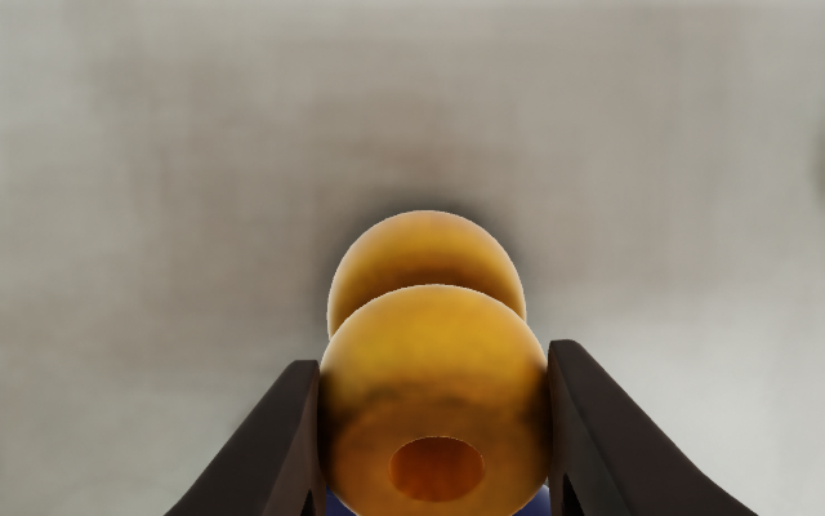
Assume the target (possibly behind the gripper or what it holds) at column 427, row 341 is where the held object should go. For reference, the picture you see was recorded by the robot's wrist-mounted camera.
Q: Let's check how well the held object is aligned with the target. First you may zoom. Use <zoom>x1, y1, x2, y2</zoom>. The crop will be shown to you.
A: <zoom>240, 146, 610, 516</zoom>
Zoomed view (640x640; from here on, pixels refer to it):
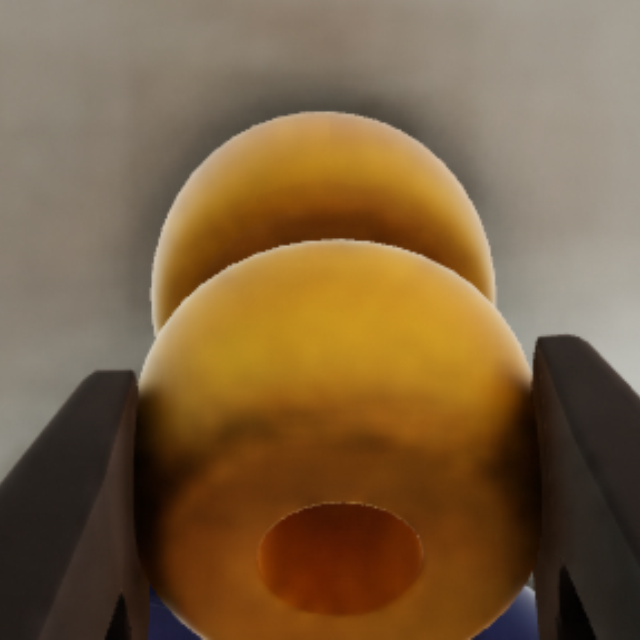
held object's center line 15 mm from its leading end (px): [339, 521]
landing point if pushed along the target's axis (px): [331, 305]
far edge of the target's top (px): [330, 476]
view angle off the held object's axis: 42°
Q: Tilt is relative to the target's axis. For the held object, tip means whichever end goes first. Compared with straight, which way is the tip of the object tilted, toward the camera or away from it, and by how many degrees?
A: Toward the camera, 14°
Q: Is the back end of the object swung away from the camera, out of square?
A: Yes
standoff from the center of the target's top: 10.5 mm
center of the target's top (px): [324, 338]
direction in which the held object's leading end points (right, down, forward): [-0.01, -0.59, 0.81]
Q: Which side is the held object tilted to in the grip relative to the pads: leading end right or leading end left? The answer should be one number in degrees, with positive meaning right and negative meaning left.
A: 0
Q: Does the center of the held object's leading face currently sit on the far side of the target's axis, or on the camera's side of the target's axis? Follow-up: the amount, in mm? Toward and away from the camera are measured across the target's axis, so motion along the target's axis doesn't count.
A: camera's side, 2.8 mm
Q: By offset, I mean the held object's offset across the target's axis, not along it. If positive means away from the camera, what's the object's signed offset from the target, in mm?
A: -2.8 mm
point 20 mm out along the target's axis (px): [329, 470]
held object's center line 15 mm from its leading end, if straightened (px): [339, 476]
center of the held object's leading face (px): [334, 368]
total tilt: 14°
